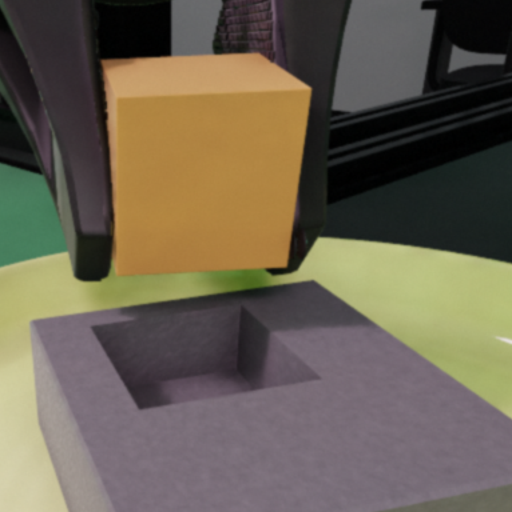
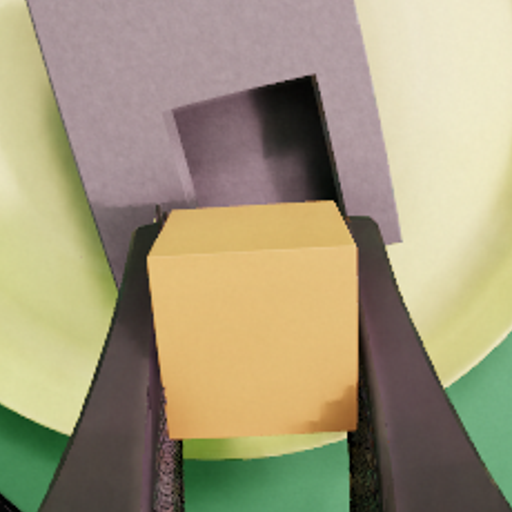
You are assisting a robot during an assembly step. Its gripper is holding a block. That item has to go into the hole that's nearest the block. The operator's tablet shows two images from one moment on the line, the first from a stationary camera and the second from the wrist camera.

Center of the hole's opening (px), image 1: [196, 350]
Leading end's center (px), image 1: [186, 238]
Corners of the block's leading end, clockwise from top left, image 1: [101, 213], [243, 206], [287, 267], [116, 276]
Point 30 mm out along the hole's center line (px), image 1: [202, 180]
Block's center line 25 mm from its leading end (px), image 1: [193, 101]
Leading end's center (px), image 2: [257, 283]
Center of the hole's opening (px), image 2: [257, 167]
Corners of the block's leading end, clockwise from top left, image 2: [171, 210], [334, 200], [337, 351], [187, 359]
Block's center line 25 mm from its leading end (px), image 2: [257, 337]
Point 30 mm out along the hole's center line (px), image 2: [261, 212]
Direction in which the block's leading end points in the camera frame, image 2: [0.04, -0.32, 0.95]
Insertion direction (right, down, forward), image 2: [0.02, -0.38, 0.92]
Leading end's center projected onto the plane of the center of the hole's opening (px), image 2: [256, 256]
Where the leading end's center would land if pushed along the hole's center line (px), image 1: [184, 306]

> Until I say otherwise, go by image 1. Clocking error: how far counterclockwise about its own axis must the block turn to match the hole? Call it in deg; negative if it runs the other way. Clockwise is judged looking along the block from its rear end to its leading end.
10.1

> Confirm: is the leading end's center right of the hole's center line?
No

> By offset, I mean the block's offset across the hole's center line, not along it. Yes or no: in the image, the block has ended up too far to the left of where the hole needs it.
Yes

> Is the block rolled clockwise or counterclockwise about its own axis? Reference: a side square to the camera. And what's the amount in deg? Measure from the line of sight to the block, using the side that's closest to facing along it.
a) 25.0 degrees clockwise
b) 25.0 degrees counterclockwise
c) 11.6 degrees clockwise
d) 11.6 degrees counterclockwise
d

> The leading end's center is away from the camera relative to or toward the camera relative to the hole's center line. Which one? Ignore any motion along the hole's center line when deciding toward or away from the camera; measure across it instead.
Away

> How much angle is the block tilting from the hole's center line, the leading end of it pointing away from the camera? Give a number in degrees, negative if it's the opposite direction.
3.9

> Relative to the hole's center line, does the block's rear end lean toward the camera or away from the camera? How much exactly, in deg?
Toward, 3.9 degrees

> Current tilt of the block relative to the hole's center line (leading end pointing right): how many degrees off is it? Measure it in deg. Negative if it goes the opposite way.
-1.7

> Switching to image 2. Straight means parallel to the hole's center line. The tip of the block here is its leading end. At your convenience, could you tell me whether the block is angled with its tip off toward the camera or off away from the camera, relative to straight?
Away

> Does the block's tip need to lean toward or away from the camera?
It needs to lean toward the camera.
